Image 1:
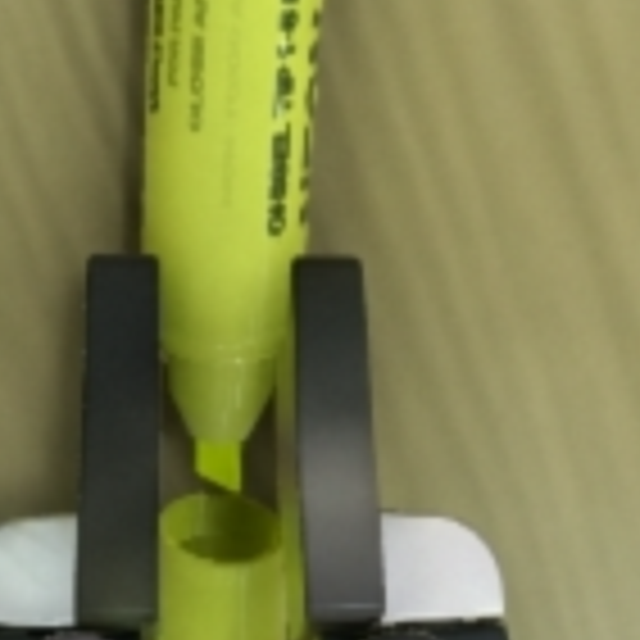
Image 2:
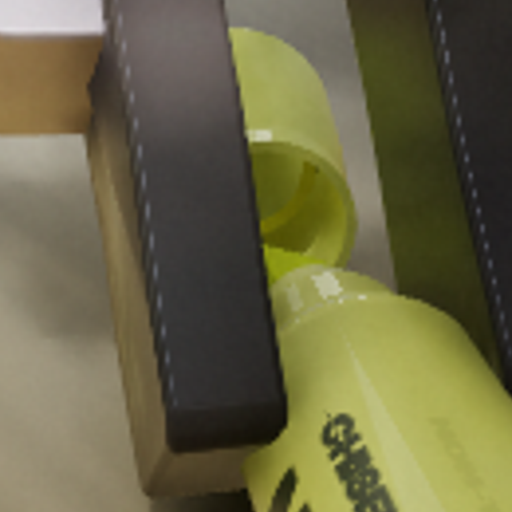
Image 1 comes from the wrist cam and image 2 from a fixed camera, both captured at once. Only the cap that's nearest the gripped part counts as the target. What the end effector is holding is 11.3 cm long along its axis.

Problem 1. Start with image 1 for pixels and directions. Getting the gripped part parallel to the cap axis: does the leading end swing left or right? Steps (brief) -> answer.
Leading end at (226, 486)
50 mm back along its center line: (242, 54)
If it were straight, that would be at (273, 58)
The difference has a component of 31.6 px left
At about 10.13 px/mm, that's 31.6 / 10.13 = 3.1 mm
Its tail end leans asin(3.1 / 50) = 4° that way, so its leading end points right
So: left
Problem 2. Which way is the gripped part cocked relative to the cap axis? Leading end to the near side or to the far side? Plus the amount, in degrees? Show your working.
If it were straight, the gripped part would be seen about 56° from end-on
It's seen about 56° from end-on
Its tail end leans 56 - 56 = 0°
So: 0 deg
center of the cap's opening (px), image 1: (221, 528)
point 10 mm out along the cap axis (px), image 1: (228, 457)
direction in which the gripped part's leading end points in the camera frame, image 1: [-0.09, 0.96, 0.27]
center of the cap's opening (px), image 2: (263, 229)
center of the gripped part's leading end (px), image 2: (273, 261)
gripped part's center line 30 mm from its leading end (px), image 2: (381, 480)
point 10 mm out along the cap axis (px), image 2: (283, 286)
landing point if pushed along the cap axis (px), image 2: (262, 229)
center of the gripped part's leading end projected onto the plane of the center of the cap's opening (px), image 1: (222, 528)
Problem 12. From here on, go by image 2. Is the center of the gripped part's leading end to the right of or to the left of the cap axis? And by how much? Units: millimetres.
left, 0.1 mm
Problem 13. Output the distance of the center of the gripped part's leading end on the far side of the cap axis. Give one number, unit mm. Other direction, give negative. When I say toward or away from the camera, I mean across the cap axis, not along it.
-0.1
